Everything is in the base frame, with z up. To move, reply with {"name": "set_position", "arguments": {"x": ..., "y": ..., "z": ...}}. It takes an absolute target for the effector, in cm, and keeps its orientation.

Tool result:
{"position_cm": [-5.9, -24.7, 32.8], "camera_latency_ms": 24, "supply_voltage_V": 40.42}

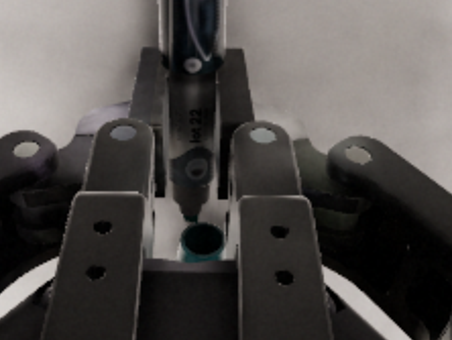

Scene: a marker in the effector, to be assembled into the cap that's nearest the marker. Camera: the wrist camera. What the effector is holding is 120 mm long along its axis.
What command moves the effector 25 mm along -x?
{"name": "set_position", "arguments": {"x": -8.4, "y": -24.7, "z": 32.8}}
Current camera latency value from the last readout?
24 ms
